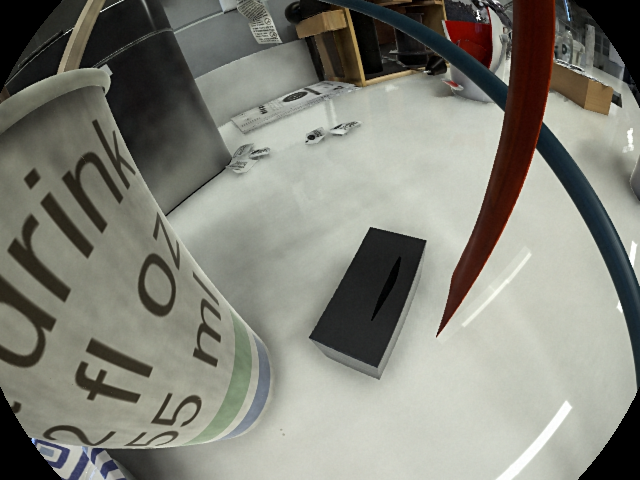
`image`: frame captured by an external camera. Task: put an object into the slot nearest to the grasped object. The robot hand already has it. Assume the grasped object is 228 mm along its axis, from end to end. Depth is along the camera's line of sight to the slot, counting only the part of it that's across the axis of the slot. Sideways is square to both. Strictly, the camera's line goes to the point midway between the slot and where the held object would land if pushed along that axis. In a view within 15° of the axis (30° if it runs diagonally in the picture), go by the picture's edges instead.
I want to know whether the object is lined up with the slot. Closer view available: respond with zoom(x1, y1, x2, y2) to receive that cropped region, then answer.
zoom(210, 110, 580, 480)
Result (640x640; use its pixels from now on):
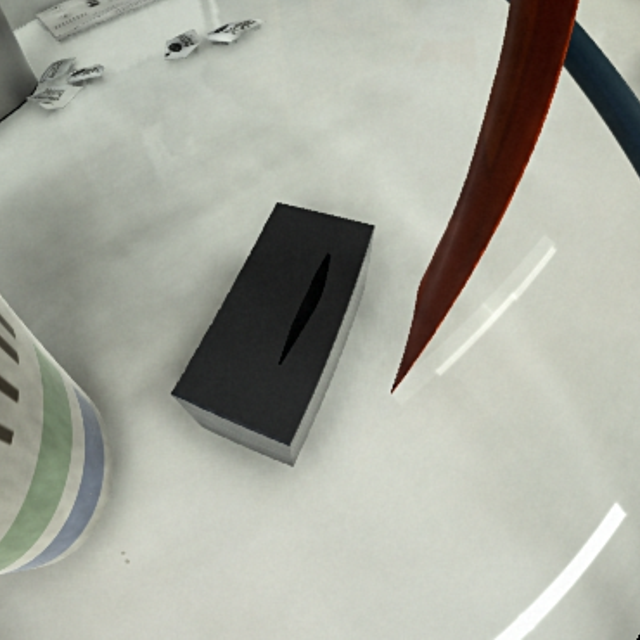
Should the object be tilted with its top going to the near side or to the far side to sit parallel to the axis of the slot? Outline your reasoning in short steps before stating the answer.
Leading end at (409, 333)
50 mm back along its center line: (520, 72)
If it were straight, that would be at (488, 88)
The difference has a component of 30.8 px to the far side
At about 5.36 px/mm, that's 30.8 / 5.36 = 5.7 mm
Its top leans asin(5.7 / 50) = 7° that way, so its leading end points to the near side
Answer: Near side
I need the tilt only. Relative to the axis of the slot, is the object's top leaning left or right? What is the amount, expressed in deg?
Right, 6 degrees
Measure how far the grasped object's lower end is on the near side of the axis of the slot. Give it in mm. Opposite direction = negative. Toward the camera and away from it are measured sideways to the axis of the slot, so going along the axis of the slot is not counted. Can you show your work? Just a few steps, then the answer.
Leading end at (409, 333), slot at (308, 306)
Gap along the axis ≈ 2.8 mm
Pushed straight in, it lands at (406, 339)
Its miss has a component of 15.8 px to the near side
Scale that way ≈ 4.64 px/mm
Offset = 15.8 / 4.64 = 3.4 mm
Answer: 3.4
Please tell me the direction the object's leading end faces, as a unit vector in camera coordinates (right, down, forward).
[0.10, 0.71, 0.70]
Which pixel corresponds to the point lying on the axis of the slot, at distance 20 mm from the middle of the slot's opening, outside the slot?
(307, 244)
